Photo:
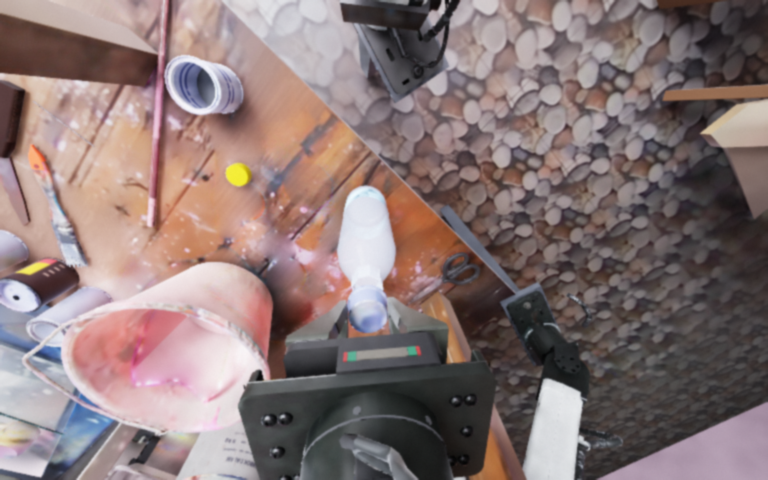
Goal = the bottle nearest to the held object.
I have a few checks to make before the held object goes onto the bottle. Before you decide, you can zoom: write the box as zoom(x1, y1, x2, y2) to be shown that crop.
zoom(320, 240, 420, 340)
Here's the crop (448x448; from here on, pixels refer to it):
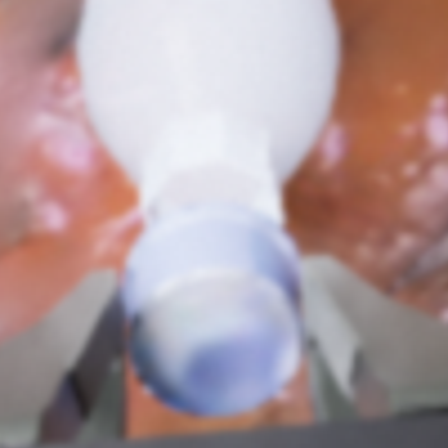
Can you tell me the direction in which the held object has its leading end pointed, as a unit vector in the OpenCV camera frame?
[-0.08, -0.34, 0.94]
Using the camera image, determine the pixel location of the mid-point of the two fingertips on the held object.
(213, 296)
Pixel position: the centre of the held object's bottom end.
(213, 281)
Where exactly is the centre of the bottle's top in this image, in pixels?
(211, 215)
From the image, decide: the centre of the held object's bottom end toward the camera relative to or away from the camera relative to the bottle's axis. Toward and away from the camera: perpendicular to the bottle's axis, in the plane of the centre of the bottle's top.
away
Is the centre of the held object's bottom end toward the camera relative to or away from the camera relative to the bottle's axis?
away
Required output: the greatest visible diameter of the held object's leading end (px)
180 px
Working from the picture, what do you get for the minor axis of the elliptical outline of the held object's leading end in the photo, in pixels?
154 px
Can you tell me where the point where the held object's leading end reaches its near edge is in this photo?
(212, 201)
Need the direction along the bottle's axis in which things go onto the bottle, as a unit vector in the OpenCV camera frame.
[-0.06, -0.44, 0.90]
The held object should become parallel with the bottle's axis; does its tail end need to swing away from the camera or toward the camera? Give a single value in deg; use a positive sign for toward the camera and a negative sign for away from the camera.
-6
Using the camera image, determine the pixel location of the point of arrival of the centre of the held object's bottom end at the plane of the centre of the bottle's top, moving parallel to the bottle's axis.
(213, 239)
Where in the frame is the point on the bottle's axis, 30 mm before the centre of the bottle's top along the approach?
(213, 321)
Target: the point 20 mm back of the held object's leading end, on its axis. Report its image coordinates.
(217, 347)
